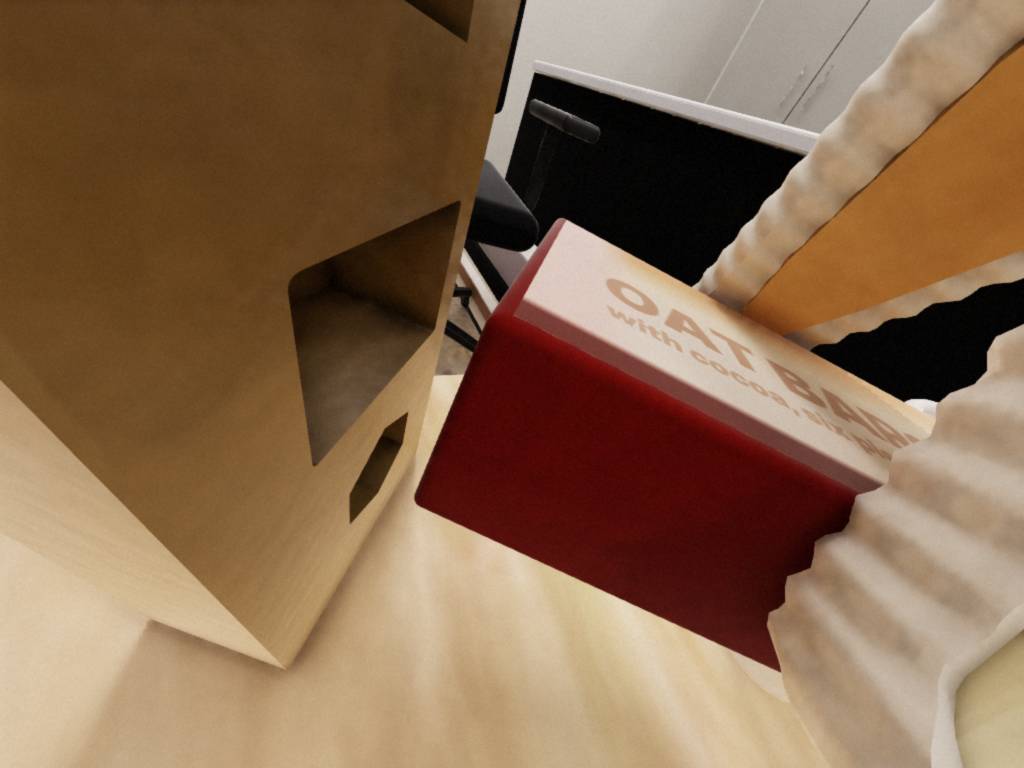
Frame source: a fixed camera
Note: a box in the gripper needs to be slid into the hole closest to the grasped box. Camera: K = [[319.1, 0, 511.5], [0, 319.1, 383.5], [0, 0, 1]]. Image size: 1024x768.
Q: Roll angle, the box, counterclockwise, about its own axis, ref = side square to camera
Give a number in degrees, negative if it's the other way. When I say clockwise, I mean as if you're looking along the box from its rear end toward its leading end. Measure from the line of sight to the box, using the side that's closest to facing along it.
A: 32
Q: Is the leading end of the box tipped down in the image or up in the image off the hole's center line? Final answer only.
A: up
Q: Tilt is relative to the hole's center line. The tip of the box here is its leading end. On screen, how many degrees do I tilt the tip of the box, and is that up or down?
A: 4°, down
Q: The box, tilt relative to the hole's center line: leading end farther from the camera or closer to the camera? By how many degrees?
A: 1° closer
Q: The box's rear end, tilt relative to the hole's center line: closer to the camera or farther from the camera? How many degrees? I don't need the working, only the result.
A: 1° farther
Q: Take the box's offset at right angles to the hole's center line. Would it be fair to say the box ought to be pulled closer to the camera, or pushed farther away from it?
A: pushed
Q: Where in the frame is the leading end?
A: (495,337)
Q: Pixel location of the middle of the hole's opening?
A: (397,316)
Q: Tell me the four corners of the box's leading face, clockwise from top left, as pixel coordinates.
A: (558,214), (497,344), (408,505), (486,315)
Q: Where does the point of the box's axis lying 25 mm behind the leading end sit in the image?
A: (597,389)
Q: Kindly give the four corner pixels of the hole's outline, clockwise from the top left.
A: (285,277), (462,199), (434,330), (313,469)
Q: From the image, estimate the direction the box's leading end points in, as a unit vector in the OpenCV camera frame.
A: [-0.89, -0.44, -0.06]
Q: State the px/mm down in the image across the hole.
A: 4.2
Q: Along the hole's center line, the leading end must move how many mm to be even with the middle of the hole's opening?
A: 23.7 mm
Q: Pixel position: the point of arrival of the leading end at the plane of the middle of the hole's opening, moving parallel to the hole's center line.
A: (391,293)
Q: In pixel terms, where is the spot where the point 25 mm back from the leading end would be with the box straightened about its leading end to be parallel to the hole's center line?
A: (601,383)
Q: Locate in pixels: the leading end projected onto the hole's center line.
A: (489,356)
